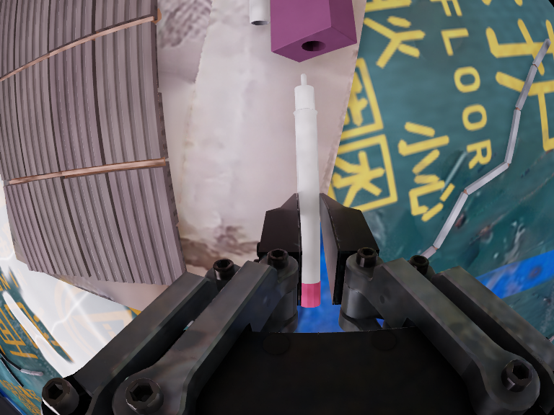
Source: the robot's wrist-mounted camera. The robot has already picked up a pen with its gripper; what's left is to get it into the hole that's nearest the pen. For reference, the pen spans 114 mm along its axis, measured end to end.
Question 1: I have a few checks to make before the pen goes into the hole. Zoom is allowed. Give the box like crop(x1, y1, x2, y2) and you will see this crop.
crop(260, 20, 390, 150)
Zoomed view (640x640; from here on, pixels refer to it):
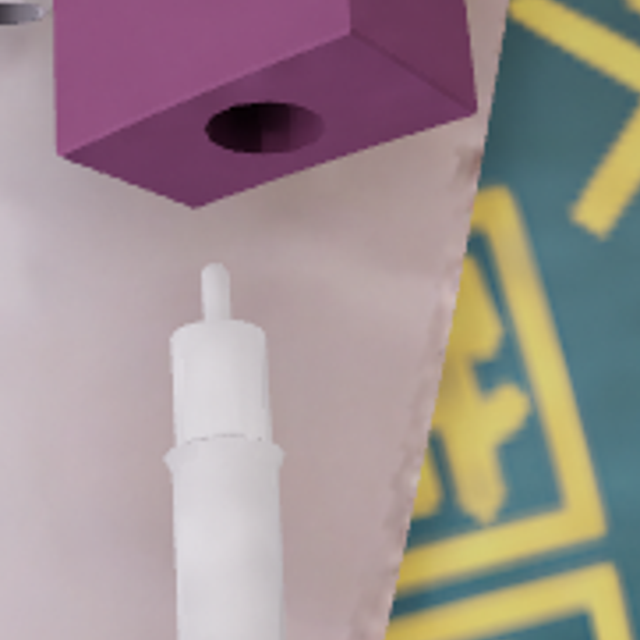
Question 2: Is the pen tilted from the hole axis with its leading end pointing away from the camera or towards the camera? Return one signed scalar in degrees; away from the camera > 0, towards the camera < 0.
4
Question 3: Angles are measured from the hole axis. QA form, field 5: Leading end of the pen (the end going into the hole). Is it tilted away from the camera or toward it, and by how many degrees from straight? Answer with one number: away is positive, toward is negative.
4°
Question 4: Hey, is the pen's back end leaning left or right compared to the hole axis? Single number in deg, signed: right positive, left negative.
1
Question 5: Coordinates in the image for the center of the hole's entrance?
(265, 128)
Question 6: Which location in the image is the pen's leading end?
(214, 264)
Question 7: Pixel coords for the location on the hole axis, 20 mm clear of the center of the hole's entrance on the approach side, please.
(274, 302)
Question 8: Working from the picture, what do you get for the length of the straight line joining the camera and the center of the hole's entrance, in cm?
15.5 cm
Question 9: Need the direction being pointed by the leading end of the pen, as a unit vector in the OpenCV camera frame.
[-0.03, -1.00, -0.01]
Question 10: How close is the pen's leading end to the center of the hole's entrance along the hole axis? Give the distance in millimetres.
15 mm
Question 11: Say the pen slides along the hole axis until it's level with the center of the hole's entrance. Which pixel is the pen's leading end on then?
(208, 134)
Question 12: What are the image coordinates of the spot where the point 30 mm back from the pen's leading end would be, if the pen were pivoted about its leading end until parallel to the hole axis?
(223, 547)
